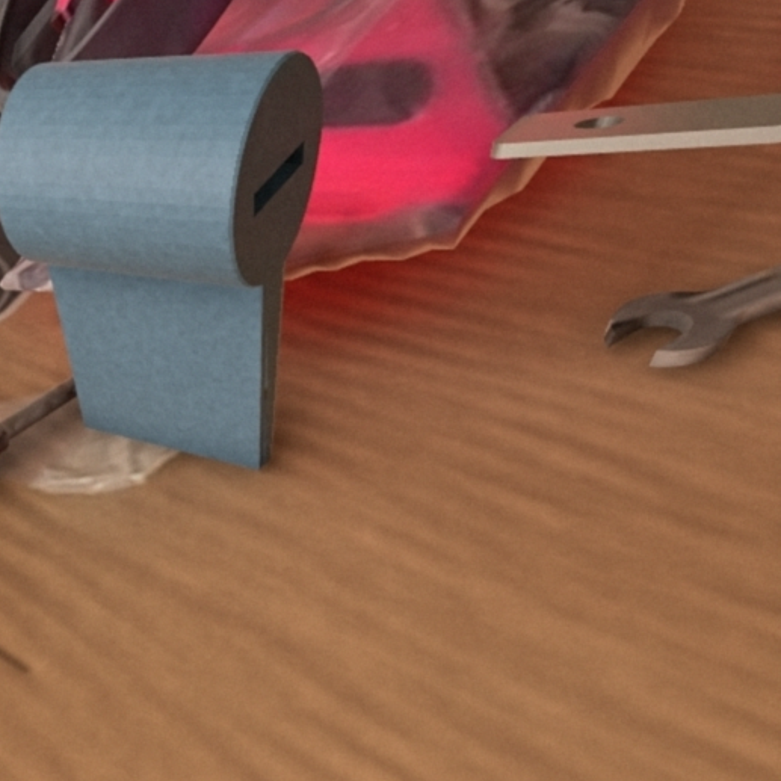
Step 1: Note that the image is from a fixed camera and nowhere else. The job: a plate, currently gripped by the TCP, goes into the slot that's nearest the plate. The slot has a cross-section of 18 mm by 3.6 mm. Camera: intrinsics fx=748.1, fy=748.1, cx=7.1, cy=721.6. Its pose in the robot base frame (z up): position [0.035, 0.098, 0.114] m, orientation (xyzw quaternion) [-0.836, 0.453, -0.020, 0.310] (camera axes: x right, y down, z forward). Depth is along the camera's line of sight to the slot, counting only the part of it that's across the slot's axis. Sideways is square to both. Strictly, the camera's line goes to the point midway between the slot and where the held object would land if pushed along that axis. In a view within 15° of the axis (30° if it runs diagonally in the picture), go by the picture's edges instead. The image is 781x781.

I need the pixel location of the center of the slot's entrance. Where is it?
[279, 178]

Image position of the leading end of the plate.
[506, 136]

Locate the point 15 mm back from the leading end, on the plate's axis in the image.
[632, 127]

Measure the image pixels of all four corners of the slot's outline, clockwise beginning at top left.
[304, 139], [303, 163], [253, 218], [253, 194]

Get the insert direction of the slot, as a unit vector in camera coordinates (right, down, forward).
[-0.77, -0.40, 0.50]

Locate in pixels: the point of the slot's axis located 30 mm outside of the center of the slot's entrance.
[468, 185]

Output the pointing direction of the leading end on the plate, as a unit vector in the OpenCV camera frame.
[-0.76, -0.35, 0.55]

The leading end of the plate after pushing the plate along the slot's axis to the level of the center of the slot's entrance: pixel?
[287, 134]

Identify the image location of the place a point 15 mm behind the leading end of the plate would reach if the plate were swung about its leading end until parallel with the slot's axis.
[629, 137]

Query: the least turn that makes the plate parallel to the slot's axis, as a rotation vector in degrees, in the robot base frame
[4, 0, -1]

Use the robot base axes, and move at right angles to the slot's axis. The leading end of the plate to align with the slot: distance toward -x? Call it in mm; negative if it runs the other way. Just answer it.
2.4

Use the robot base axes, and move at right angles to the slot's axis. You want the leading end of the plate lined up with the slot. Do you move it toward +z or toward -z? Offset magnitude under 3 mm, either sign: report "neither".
-z

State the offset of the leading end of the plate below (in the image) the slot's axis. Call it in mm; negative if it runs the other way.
-5.8

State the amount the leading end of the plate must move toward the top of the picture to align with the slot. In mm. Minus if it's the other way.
-5.8

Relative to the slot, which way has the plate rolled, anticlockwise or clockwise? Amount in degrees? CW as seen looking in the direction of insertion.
Clockwise, 11°

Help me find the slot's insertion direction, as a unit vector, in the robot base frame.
[0.00, 1.00, 0.00]

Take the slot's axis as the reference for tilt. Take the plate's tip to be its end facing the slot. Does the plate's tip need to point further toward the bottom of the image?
No

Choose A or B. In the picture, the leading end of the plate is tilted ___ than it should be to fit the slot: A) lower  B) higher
A

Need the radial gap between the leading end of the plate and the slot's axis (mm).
5.8 mm
